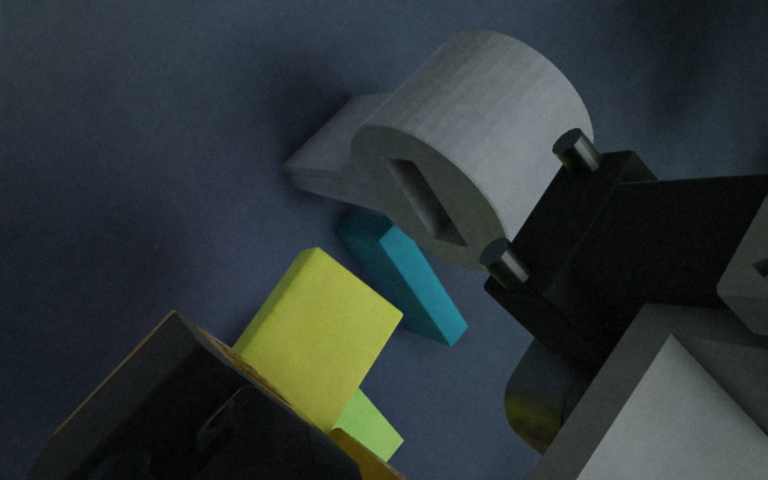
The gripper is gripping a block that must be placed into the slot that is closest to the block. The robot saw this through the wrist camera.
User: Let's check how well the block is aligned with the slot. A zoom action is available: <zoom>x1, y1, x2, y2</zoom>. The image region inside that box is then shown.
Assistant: <zoom>150, 30, 560, 440</zoom>
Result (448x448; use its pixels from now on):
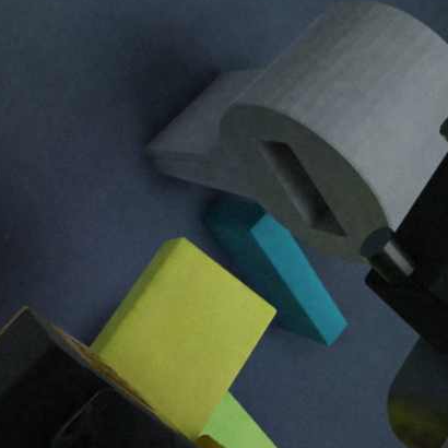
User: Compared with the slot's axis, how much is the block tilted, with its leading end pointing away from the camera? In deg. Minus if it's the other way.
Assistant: -0.7
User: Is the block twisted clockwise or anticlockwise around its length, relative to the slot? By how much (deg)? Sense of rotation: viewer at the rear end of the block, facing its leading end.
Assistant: Anticlockwise, 20.2°
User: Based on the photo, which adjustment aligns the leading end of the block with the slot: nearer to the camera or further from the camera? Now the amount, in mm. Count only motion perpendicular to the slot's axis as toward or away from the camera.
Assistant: Further, 2.0 mm
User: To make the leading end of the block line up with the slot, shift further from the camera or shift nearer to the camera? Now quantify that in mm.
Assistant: Further, 2.0 mm
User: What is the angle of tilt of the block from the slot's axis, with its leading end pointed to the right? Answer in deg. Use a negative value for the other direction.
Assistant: -8.1
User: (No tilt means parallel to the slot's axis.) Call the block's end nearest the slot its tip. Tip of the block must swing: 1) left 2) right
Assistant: 2
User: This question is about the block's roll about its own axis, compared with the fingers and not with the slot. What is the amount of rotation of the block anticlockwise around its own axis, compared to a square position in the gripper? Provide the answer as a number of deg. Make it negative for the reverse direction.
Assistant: +6.7
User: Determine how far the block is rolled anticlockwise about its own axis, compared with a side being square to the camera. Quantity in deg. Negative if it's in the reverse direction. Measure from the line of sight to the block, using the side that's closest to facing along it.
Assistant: -16.1
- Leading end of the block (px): (222, 273)
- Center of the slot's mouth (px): (300, 188)
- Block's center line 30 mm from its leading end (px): (152, 377)
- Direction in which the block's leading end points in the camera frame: [0.52, -0.78, 0.34]
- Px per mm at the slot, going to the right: 3.8
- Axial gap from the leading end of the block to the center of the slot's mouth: 32.3 mm
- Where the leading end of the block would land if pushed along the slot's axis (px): (302, 185)
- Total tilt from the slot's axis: 8.2°
